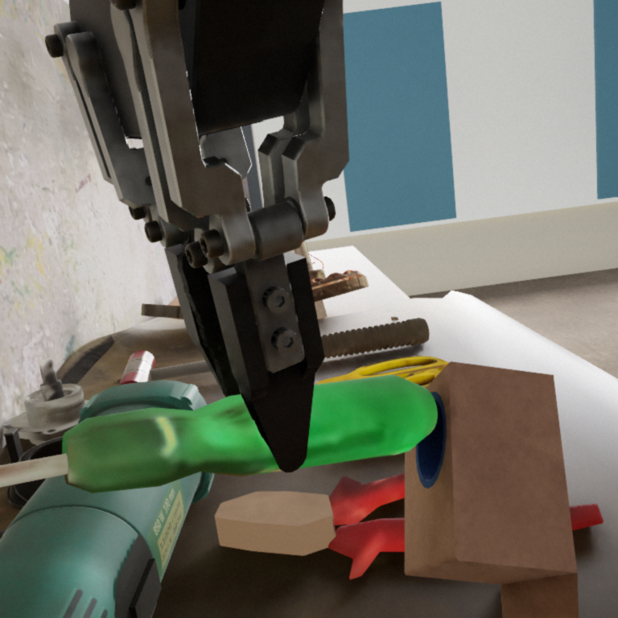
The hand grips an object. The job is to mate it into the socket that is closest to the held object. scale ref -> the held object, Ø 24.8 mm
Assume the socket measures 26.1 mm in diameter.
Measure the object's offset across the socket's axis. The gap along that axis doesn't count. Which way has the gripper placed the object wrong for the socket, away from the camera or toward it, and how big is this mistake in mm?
Toward the camera, 2.1 mm.

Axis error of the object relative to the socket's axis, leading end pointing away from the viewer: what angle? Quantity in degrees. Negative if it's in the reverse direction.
22

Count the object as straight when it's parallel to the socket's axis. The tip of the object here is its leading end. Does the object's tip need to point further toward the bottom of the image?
Yes
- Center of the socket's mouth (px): (429, 439)
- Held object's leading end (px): (421, 410)
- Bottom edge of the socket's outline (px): (426, 480)
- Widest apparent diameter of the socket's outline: 81 px
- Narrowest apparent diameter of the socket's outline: 25 px
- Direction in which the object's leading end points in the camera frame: [0.87, -0.04, 0.48]
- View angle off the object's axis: 52°
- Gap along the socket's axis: 4.3 mm
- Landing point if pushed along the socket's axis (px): (434, 411)
